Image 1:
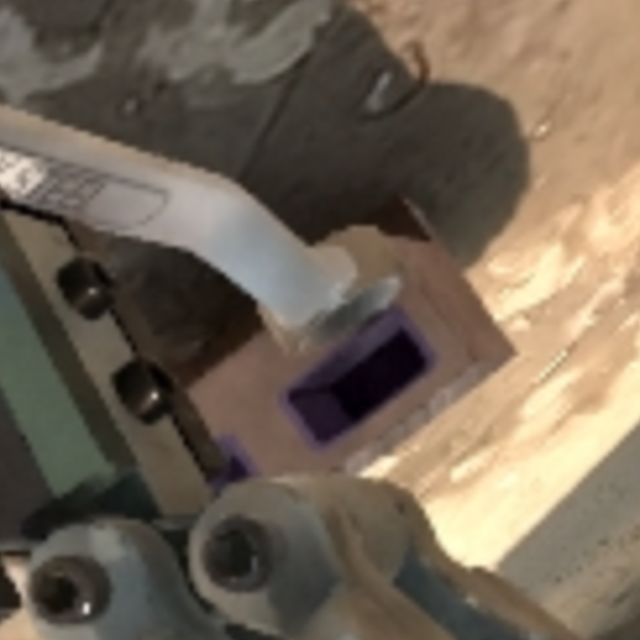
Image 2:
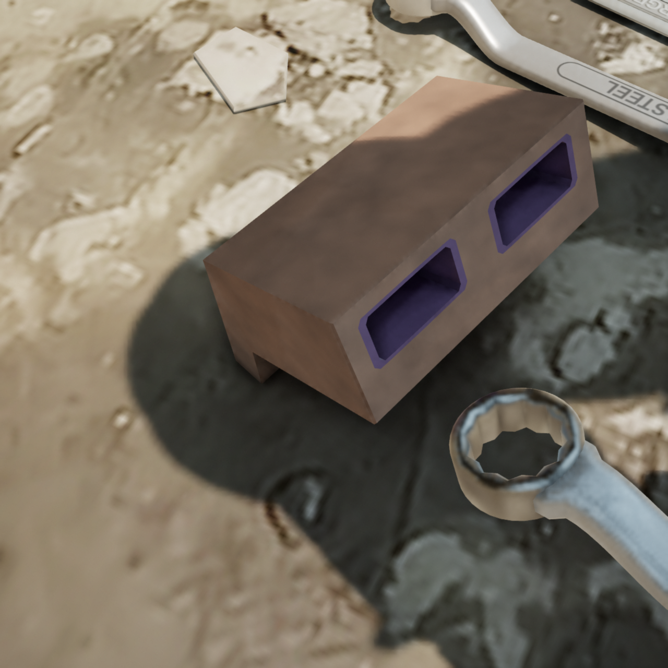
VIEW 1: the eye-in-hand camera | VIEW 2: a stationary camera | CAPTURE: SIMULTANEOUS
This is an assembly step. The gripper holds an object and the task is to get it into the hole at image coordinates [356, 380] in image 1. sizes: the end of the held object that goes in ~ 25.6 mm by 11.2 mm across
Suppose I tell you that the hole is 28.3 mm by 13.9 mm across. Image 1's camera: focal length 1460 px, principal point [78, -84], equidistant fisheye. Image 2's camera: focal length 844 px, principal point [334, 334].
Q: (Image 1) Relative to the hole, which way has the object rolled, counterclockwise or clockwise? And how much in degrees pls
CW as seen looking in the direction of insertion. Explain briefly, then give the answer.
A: Across its leading end, its midline runs from [330, 313] to [380, 274]
Matched to the hole, that would run from [330, 313] to [380, 274]
So it's rolled about 0°
=> 0 degrees
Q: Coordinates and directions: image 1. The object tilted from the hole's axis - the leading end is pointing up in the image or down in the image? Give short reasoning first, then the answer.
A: Leading end at [355, 294]
50 mm back along its center line: [252, 275]
If it were straight, that would be at [266, 291]
The difference has a component of 16.5 px up in the image
At about 6.52 px/mm, that's 16.5 / 6.52 = 2.5 mm
Its back end leans asin(2.5 / 50) = 3° that way, so its leading end points down in the image
=> down
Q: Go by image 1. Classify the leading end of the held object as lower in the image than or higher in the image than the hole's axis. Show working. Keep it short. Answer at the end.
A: Leading end at [355, 294], hole at [356, 380]
Gap along the axis ≈ 26.6 mm
Pushed straight in, it lands at [391, 295]
Its miss has a component of 83.4 px up in the image
Scale that way ≈ 4.93 px/mm
Offset = 83.4 / 4.93 = 16.9 mm
=> higher
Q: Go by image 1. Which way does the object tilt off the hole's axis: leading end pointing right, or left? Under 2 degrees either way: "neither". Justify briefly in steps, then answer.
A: Leading end at [355, 294]
50 mm back along its center line: [252, 275]
If it were straight, that would be at [266, 291]
The difference has a component of 14.3 px left
At about 6.2 px/mm, that's 14.3 / 6.2 = 2.3 mm
Its back end leans asin(2.3 / 50) = 3° that way, so its leading end points right
=> right
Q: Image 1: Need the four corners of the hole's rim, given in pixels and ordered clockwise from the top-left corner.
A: [283, 393], [391, 310], [431, 364], [322, 448]
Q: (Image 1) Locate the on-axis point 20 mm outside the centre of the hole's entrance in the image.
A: [328, 384]
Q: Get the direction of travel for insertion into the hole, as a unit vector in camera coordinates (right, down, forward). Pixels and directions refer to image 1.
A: [0.44, 0.25, 0.86]
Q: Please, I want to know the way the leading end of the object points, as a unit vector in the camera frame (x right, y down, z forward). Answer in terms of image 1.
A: [0.49, 0.29, 0.82]
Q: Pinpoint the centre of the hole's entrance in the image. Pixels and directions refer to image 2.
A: [415, 303]
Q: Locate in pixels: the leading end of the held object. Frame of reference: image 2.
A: [467, 423]
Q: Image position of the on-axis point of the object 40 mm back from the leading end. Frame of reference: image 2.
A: [643, 523]
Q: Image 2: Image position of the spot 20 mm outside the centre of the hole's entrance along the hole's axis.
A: [483, 332]
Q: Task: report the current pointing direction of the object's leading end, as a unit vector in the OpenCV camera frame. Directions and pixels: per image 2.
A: [-0.67, -0.37, 0.64]
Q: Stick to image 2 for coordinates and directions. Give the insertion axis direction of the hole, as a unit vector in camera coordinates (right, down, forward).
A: [-0.64, -0.33, 0.69]
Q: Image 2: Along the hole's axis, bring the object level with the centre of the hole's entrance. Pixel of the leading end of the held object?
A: [379, 376]
